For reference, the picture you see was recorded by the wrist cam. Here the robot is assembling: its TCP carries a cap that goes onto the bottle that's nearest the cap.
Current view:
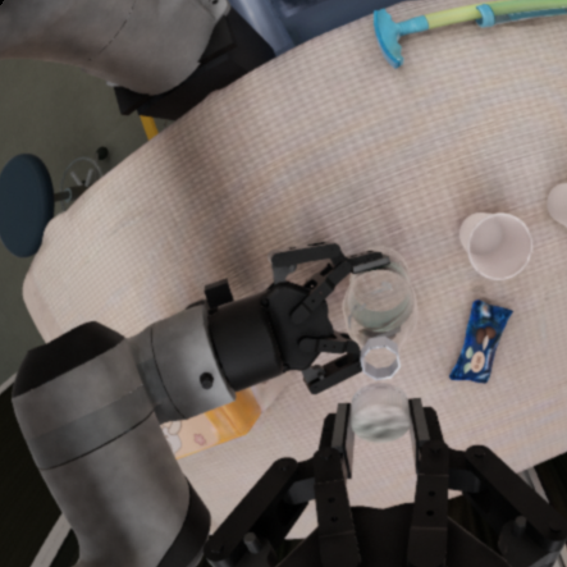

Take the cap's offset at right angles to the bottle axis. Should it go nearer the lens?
Yes
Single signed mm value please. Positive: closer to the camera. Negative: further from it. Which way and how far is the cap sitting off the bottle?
-4.2
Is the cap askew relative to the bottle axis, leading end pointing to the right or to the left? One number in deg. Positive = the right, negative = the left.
-2
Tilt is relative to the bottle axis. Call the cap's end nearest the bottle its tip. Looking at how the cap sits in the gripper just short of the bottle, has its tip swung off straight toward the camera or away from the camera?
Its tip has swung 12° toward the camera.
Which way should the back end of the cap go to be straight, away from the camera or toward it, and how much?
Toward the camera, 12 degrees.
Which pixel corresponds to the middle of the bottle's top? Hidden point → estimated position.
(380, 363)
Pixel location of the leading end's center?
(379, 402)
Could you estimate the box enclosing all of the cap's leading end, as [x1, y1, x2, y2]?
[351, 382, 408, 420]
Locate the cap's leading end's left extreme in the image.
(351, 403)
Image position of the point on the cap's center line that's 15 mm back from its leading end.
(380, 423)
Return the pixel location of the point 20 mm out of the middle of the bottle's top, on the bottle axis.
(380, 380)
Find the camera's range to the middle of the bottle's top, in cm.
23.0 cm
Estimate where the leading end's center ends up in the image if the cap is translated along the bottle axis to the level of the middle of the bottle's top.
(379, 369)
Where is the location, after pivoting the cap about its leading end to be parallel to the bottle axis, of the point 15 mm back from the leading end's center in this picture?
(379, 419)
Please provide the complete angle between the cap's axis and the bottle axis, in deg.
12 degrees
